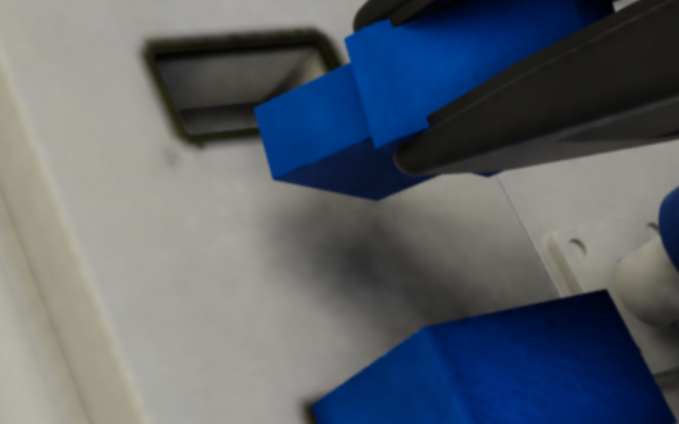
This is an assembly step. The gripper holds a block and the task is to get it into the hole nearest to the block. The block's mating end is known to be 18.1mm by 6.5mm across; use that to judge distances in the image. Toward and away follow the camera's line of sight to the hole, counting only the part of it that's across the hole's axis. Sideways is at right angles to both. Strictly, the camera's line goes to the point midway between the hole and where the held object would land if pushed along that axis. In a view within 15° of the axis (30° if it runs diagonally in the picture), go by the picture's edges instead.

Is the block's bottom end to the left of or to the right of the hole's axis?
right
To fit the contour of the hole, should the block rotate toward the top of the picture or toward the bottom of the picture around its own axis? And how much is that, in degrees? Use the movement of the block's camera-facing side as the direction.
3° down
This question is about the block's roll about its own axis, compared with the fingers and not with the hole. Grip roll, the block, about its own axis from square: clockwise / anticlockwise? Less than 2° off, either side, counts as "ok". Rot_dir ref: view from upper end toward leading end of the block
ok
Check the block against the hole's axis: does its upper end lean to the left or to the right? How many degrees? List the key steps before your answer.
Leading end at (317, 156)
10 mm back along its center line: (421, 110)
If it were straight, that would be at (385, 92)
The difference has a component of 39.1 px to the right
At about 12.48 px/mm, that's 39.1 / 12.48 = 3.1 mm
Its upper end leans asin(3.1 / 10) = 18° that way, so its leading end points to the left
Answer: 18° right
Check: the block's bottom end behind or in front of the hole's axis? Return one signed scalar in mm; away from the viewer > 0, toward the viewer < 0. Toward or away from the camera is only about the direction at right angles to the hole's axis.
-9.9
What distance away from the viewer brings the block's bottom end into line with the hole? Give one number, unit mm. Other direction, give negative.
9.9
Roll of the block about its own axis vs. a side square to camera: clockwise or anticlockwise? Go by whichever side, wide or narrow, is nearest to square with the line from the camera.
clockwise
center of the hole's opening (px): (257, 85)
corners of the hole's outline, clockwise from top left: (152, 53), (320, 40), (357, 115), (188, 134)
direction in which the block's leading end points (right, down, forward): [-0.74, 0.35, 0.58]
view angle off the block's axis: 65°
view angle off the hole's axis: 48°
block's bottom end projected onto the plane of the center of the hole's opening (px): (269, 202)
